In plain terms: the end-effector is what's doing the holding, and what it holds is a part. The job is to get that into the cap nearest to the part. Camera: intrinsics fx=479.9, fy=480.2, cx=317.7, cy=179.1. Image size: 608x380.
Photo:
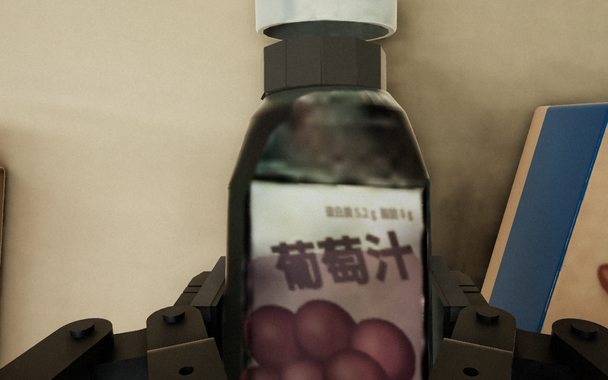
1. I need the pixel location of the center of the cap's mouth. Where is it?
[325, 32]
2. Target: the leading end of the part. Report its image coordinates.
[322, 55]
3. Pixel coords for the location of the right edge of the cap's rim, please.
[389, 32]
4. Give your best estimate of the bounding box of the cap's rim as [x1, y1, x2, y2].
[263, 20, 389, 42]
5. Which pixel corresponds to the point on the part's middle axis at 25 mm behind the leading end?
[323, 139]
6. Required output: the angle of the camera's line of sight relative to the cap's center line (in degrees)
80.2
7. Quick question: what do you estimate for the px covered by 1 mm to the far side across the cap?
0.6
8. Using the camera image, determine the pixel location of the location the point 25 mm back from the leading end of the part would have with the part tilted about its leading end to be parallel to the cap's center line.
[322, 139]
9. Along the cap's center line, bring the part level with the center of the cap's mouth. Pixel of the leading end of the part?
[323, 29]
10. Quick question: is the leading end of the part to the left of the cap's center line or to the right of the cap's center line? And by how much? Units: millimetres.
0.9 mm left
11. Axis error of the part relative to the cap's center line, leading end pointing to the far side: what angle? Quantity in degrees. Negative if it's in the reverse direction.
+9.0
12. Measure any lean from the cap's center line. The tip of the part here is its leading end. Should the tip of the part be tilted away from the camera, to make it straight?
No
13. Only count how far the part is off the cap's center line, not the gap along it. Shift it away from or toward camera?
Away
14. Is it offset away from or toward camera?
Toward
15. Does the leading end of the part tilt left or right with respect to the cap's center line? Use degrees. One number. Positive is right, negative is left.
-1.0
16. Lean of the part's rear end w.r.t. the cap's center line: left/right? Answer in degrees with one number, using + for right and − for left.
+1.0
